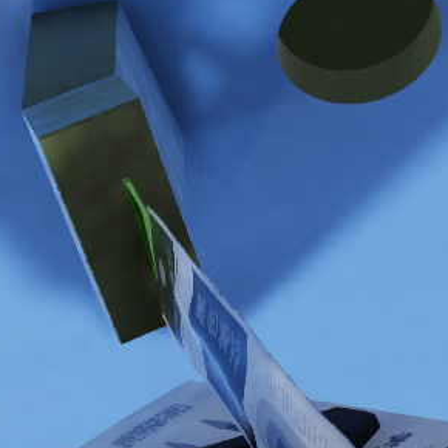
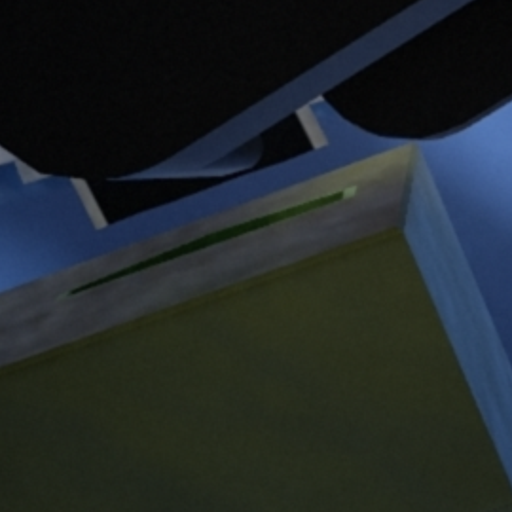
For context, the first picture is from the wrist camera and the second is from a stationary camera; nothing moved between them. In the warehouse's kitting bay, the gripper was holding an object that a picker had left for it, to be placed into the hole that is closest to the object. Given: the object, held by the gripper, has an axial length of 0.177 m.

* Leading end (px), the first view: [155, 262]
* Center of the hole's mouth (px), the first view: [152, 239]
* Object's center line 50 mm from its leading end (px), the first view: [213, 340]
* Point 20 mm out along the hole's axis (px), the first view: [174, 270]
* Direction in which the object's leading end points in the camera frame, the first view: [-0.24, -0.30, 0.92]
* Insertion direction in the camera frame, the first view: [-0.26, -0.35, 0.90]
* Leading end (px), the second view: [208, 188]
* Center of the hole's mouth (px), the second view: [205, 241]
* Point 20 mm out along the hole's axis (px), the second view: [114, 46]
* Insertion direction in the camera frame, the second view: [0.38, 0.90, 0.23]
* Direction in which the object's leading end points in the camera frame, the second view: [0.43, 0.88, 0.22]
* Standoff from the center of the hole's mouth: 5 mm
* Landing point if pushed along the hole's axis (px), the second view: [231, 237]
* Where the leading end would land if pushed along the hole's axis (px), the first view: [150, 254]

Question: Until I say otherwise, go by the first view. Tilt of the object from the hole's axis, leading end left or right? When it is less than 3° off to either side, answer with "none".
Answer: none

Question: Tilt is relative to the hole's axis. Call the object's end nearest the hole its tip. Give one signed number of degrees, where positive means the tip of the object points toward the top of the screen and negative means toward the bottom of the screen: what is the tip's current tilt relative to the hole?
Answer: -3

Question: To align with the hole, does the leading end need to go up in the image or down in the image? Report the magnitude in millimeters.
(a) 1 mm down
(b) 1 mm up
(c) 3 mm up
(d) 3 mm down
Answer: c

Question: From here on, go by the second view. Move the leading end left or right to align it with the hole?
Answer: Left

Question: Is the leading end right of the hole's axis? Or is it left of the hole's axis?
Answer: Right

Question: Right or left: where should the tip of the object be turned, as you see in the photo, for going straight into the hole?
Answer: left

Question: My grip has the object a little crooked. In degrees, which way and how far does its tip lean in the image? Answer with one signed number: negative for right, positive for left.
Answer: -3°
